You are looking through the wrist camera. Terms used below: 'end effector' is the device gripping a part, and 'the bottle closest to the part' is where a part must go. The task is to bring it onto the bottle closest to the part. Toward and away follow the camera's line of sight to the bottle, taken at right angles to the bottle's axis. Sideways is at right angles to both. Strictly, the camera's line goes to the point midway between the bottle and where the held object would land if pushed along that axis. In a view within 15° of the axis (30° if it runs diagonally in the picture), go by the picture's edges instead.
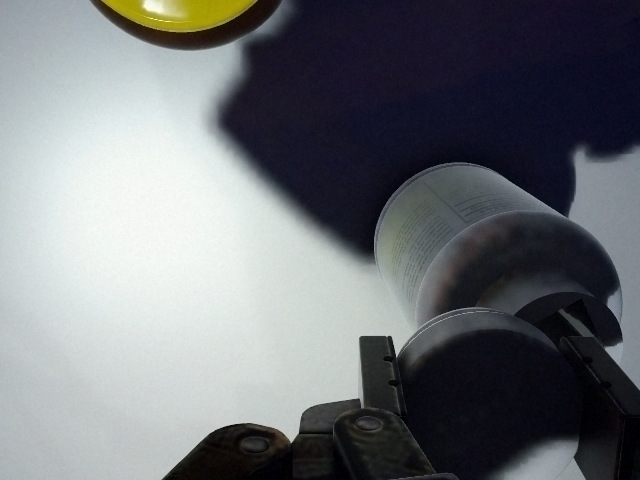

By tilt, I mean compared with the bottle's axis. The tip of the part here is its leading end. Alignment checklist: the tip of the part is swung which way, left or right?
right

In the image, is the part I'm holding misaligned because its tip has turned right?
Yes

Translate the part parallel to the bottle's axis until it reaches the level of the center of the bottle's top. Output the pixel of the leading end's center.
(460, 364)

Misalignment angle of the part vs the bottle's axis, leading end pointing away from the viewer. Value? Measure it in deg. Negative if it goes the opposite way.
+7

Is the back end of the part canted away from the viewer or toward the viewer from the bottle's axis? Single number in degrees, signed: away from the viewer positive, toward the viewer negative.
-7

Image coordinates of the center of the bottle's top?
(558, 354)

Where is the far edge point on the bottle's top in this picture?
(592, 400)

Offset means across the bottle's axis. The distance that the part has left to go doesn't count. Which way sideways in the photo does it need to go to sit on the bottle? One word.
right

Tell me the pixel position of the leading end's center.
(472, 384)
